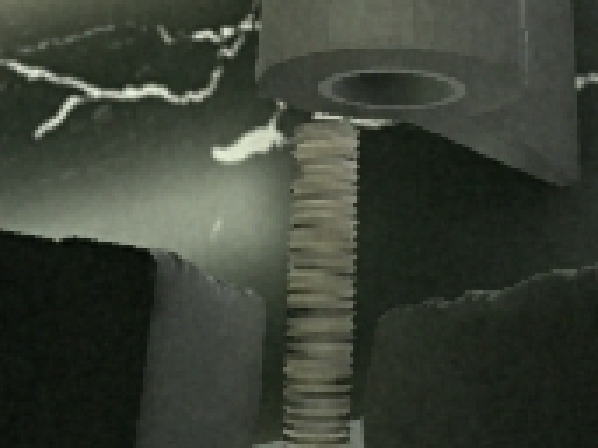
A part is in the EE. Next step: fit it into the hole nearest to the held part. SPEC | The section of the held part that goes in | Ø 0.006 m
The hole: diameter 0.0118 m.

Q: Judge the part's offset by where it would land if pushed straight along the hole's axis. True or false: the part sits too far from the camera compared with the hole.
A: False
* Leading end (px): (325, 124)
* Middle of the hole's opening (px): (391, 90)
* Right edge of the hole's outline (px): (454, 92)
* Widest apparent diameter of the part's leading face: 66 px
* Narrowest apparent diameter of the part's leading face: 17 px
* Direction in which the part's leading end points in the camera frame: [0.03, -0.95, 0.31]
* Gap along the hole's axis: 4 mm
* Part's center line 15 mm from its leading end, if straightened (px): (317, 293)
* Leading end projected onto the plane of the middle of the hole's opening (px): (328, 81)
